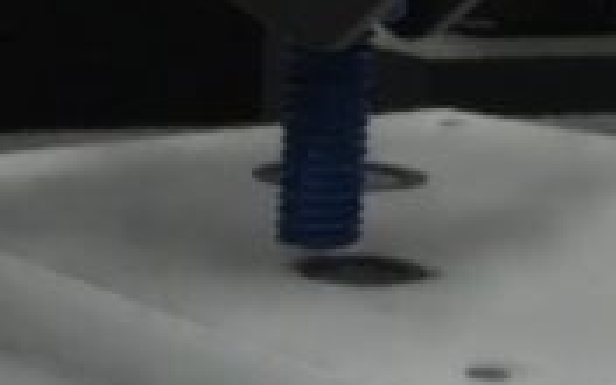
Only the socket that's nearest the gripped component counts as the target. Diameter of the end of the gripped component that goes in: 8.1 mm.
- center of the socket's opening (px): [361, 269]
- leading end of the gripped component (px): [318, 239]
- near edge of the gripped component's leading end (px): [317, 249]
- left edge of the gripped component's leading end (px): [274, 237]
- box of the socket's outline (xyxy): [314, 258, 408, 280]
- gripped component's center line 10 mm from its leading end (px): [325, 130]
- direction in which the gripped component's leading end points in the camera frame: [-0.04, 0.92, 0.38]
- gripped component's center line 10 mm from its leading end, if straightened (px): [322, 131]
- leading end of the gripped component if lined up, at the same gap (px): [363, 242]
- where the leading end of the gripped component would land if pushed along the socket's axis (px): [317, 266]
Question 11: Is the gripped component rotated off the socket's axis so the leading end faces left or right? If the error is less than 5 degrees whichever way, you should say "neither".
neither
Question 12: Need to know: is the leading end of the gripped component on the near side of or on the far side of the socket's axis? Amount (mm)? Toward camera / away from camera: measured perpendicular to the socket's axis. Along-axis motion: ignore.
far side, 0.6 mm
